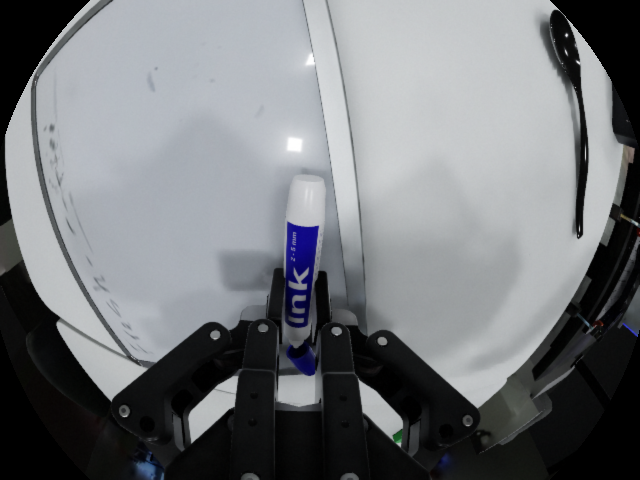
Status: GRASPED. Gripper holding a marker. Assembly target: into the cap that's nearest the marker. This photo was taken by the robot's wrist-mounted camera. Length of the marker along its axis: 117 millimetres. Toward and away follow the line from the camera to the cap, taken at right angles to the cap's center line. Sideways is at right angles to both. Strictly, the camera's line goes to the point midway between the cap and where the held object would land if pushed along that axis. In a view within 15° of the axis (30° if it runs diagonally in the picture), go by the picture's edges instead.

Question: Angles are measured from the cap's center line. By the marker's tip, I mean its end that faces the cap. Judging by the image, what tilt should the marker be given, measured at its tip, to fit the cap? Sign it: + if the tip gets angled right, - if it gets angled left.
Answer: 20°
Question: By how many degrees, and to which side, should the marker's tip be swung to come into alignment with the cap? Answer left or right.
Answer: 20 degrees, right
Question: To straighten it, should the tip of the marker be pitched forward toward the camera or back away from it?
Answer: The tip should be pitched forward toward the camera.
